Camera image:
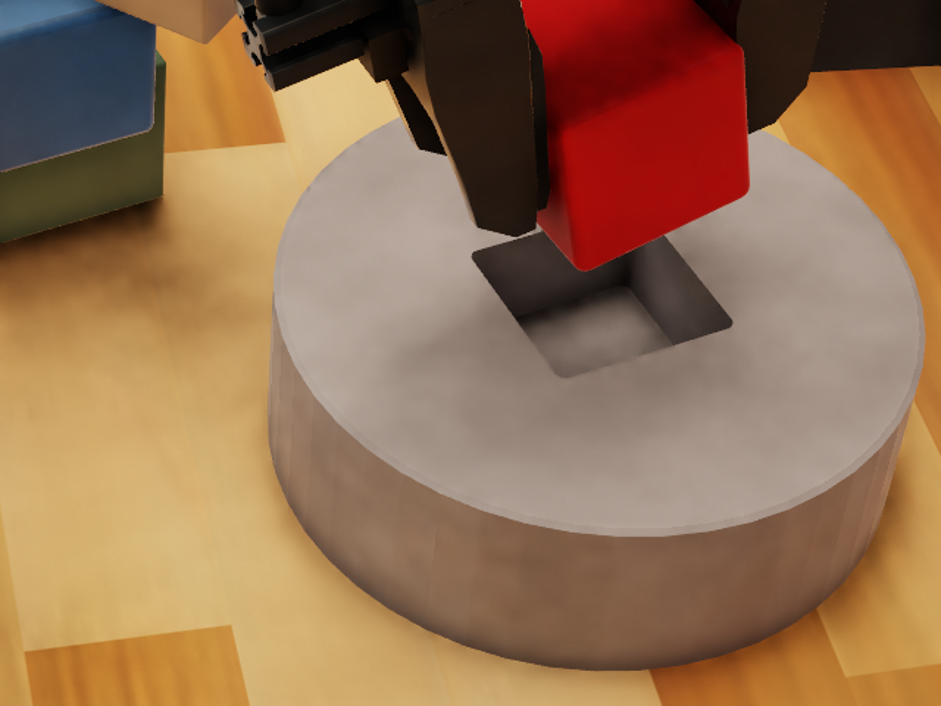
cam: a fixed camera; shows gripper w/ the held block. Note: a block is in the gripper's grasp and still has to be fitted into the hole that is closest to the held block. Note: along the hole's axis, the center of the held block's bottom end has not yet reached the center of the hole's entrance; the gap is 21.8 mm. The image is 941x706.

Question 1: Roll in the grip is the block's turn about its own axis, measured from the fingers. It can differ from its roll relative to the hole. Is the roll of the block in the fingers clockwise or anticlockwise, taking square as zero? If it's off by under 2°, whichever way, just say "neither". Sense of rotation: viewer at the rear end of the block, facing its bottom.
anticlockwise
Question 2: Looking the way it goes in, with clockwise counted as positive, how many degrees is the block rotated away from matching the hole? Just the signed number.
-2
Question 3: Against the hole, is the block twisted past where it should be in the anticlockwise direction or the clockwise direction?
anticlockwise
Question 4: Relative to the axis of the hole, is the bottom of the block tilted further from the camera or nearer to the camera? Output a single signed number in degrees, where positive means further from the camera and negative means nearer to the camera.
+4
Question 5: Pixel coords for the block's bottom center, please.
[615, 180]
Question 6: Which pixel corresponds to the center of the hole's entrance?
[601, 289]
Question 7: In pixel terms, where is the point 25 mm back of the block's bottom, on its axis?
[604, 52]
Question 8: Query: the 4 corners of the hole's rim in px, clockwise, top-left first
[467, 253], [639, 203], [737, 325], [560, 380]
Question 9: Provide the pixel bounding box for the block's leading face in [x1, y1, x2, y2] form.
[481, 87, 754, 279]
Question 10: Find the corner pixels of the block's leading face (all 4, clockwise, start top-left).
[481, 164], [648, 87], [754, 196], [580, 279]
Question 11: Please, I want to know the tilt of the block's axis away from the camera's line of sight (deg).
46°
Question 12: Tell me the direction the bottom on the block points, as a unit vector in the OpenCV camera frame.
[0.10, 0.68, 0.73]
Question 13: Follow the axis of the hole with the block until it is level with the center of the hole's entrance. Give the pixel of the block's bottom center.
[598, 287]
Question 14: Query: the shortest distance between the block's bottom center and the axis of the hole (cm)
0.04 cm
